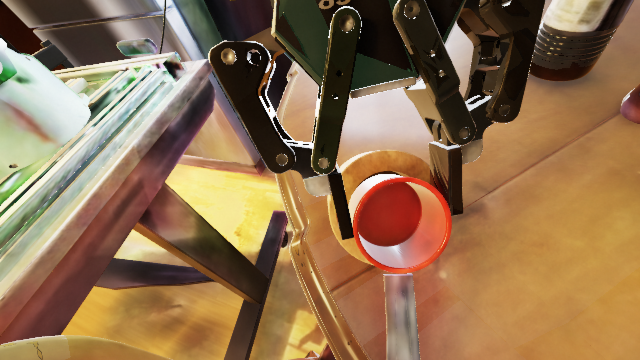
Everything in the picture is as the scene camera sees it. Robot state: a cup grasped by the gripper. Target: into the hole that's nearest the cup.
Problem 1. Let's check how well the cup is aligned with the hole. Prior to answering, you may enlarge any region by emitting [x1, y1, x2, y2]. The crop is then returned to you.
[310, 130, 440, 260]
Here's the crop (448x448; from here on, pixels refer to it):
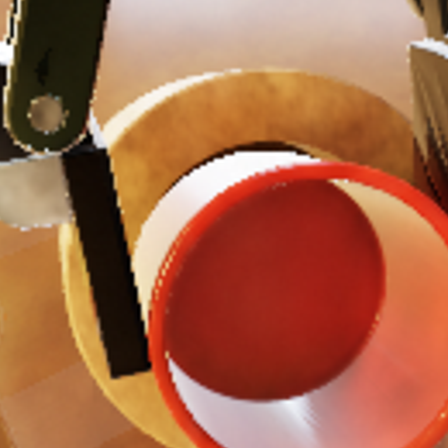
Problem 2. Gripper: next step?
Move the cup 2 mm to the right and 1 mm toward the top of the picture. Then guide it straight in.
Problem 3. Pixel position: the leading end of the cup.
(260, 280)
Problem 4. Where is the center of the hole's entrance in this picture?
(269, 273)
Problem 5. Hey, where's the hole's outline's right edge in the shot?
(403, 273)
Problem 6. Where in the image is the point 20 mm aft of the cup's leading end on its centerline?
(290, 306)
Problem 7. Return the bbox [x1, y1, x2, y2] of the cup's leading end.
[130, 150, 391, 407]
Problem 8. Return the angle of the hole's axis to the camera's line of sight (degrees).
18
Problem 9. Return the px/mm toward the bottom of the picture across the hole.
5.2
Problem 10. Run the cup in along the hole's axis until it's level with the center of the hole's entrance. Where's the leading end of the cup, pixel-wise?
(259, 280)
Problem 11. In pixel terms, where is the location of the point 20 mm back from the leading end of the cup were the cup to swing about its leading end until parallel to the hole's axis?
(289, 305)
